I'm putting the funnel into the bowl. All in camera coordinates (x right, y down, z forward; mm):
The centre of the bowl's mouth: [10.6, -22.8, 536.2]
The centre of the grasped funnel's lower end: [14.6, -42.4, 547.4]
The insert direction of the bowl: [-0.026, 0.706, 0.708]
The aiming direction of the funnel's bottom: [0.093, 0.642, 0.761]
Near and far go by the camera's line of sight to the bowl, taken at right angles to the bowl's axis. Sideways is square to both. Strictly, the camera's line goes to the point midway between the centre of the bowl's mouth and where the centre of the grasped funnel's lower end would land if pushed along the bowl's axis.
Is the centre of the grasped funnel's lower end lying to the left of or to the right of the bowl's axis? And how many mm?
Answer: Right, 3 mm
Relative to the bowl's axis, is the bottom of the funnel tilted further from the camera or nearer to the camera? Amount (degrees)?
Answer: Further, 5°
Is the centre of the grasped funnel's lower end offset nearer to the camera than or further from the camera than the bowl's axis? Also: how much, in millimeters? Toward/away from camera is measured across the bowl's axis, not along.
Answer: Further, 22 mm
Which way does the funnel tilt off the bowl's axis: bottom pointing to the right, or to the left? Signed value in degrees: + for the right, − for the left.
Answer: 7
